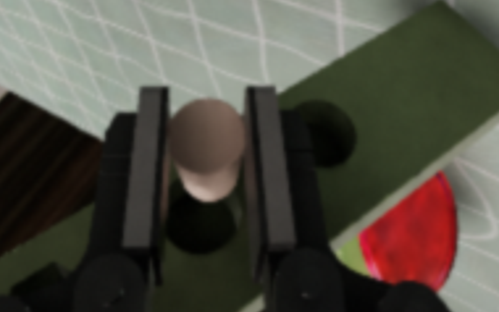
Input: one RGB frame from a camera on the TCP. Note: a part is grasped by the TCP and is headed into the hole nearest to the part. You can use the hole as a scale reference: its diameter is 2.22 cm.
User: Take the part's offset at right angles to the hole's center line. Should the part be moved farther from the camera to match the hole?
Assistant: No
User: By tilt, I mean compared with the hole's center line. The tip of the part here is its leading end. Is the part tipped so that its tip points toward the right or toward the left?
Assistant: Its tip points toward the right.
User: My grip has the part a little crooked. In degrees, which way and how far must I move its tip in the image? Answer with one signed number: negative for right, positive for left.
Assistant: 4°
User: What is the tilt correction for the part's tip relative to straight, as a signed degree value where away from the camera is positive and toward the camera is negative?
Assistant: -3°
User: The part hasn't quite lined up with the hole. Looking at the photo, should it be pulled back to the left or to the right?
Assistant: It should be pulled back to the left.
